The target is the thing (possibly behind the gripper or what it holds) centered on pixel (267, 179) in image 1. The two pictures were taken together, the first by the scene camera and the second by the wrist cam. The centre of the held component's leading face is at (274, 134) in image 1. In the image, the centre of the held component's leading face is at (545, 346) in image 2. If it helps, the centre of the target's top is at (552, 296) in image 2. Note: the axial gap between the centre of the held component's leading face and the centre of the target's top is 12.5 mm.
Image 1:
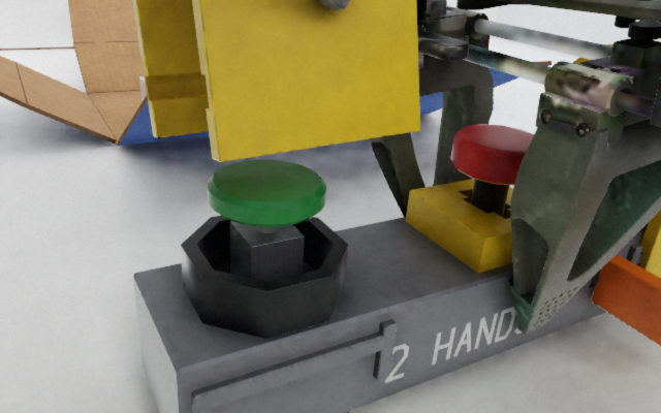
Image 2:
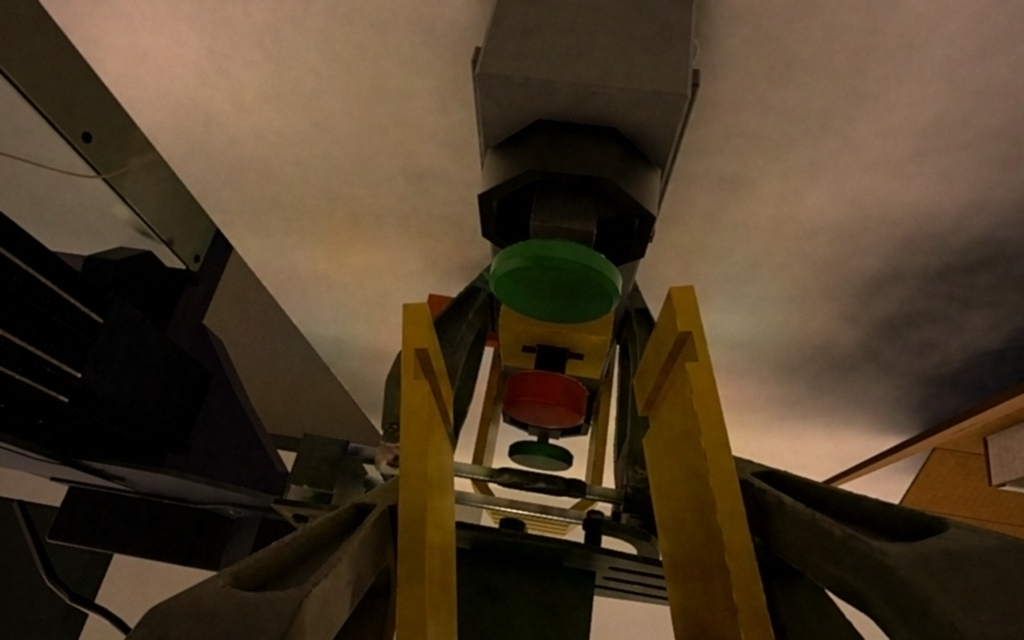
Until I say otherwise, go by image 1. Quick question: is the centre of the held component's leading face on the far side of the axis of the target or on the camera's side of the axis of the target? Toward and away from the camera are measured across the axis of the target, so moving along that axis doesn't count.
far side

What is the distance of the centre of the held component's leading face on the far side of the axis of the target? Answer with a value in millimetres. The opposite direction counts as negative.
0.8

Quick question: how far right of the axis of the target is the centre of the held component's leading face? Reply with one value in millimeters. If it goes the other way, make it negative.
1.5

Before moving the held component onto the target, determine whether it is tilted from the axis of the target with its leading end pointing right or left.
right

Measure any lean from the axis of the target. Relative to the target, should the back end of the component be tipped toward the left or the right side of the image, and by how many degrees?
Toward the right side, 7 degrees

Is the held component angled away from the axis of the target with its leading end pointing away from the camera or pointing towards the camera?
towards

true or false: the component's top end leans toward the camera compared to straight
false
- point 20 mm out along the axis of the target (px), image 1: (269, 106)
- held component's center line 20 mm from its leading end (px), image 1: (267, 55)
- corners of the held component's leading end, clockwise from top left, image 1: (152, 136), (308, 116), (421, 130), (219, 162)
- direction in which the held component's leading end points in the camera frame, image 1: [0.07, 0.96, 0.26]
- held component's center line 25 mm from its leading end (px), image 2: (555, 450)
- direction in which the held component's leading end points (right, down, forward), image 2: [-0.06, -0.88, 0.46]
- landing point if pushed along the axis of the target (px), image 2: (552, 300)
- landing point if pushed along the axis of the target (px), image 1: (273, 178)
